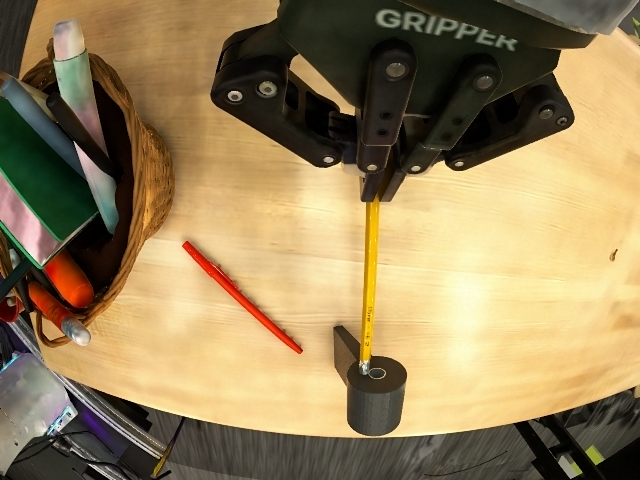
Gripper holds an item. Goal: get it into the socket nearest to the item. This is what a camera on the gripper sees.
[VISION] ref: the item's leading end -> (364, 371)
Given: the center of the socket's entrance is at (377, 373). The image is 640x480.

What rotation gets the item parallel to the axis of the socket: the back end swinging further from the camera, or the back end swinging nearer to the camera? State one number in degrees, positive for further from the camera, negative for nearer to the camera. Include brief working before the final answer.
Leading end at (364, 371)
50 mm back along its center line: (368, 316)
If it were straight, that would be at (365, 313)
The difference has a component of 2.3 px nearer to the camera
At about 0.72 px/mm, that's 2.3 / 0.72 = 3.2 mm
Its back end leans asin(3.2 / 50) = 4° that way, so its leading end points further from the camera
Final answer: 4
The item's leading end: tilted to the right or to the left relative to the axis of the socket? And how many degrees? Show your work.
Leading end at (364, 371)
50 mm back along its center line: (368, 316)
If it were straight, that would be at (365, 313)
The difference has a component of 2.6 px to the right
At about 1.5 px/mm, that's 2.6 / 1.5 = 1.7 mm
Its back end leans asin(1.7 / 50) = 2° that way, so its leading end points to the left
Final answer: Left, 2 degrees
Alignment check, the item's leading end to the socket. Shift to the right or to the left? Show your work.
Leading end at (364, 371), socket at (377, 373)
Gap along the axis ≈ 1.8 mm
Pushed straight in, it lands at (364, 373)
Its miss has a component of 12.9 px to the left
Scale that way ≈ 1.33 px/mm
Offset = 12.9 / 1.33 = 9.7 mm
Final answer: Right
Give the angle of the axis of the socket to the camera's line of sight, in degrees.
50 degrees
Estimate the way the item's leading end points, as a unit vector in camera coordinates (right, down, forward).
[0.02, 0.95, 0.32]
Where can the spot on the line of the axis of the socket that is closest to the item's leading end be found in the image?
(377, 371)
